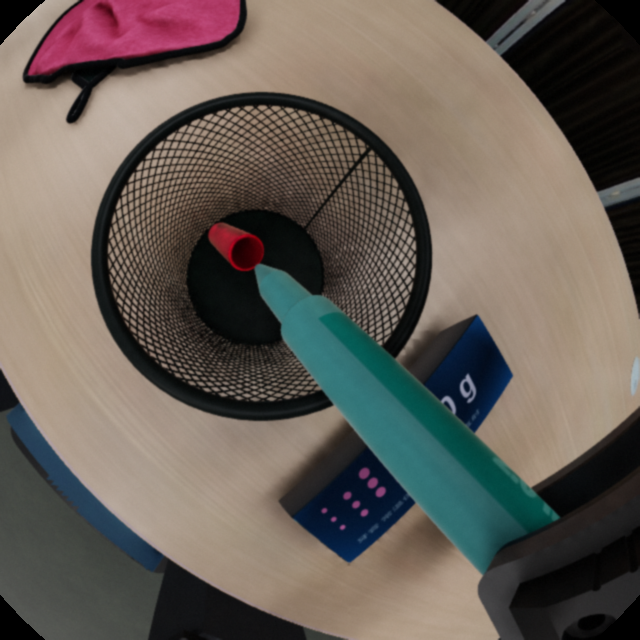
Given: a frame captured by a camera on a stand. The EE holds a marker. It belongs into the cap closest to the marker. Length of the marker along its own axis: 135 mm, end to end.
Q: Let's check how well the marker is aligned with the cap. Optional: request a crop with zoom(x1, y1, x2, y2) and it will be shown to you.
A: zoom(190, 210, 310, 330)
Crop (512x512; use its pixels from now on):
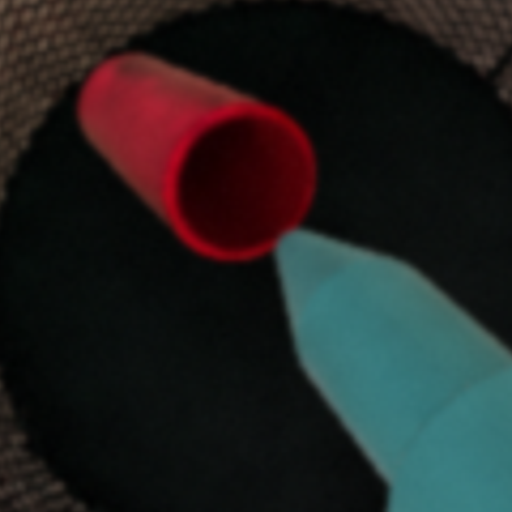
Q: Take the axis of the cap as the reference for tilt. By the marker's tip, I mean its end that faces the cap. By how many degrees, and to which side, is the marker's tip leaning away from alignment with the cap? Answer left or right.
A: 2 degrees, right
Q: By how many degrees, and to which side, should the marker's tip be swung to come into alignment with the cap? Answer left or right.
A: 2 degrees, left
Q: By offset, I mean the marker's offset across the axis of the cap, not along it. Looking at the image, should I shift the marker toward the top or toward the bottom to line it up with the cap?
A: Shift it toward the bottom of the image.
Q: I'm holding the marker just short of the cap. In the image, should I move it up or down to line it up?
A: down
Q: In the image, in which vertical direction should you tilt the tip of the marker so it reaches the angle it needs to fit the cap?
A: Down
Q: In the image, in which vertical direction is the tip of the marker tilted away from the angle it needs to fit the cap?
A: Up
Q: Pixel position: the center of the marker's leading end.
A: (291, 245)
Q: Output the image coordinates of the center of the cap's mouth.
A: (243, 184)
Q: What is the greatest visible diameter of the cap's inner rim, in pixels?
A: 139 px
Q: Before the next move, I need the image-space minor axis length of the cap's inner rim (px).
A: 122 px
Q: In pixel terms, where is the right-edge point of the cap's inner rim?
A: (306, 170)
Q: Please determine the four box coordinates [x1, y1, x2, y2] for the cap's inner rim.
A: [178, 117, 306, 249]
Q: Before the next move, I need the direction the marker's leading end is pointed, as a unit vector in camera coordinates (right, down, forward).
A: [-0.52, -0.53, 0.66]
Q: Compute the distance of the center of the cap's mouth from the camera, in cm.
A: 12.7 cm
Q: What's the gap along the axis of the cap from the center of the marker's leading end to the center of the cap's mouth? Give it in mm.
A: 23.7 mm
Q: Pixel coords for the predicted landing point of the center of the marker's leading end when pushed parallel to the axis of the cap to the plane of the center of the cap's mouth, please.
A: (199, 177)
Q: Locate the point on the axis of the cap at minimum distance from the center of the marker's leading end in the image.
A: (341, 252)
